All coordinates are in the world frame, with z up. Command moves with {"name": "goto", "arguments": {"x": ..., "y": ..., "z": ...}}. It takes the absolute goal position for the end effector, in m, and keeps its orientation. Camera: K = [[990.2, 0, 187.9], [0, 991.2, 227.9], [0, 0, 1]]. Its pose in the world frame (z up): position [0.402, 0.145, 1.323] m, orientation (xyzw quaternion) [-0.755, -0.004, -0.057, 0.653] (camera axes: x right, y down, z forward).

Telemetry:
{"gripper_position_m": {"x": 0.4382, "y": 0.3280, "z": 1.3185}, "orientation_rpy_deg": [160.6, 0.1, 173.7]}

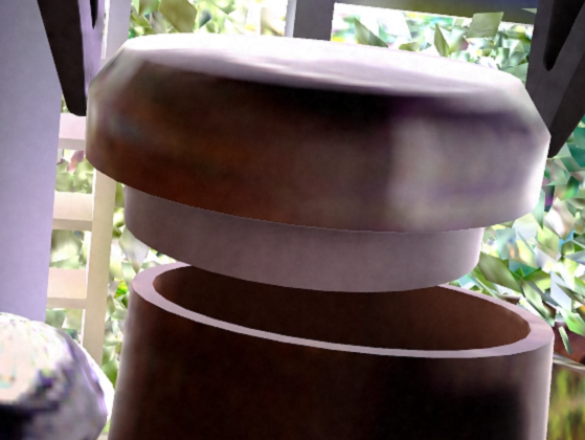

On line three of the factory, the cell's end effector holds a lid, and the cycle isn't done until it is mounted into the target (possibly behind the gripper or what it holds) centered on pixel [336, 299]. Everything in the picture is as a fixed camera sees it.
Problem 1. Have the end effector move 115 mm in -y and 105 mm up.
{"name": "goto", "arguments": {"x": 0.4382, "y": 0.2130, "z": 1.4235}}
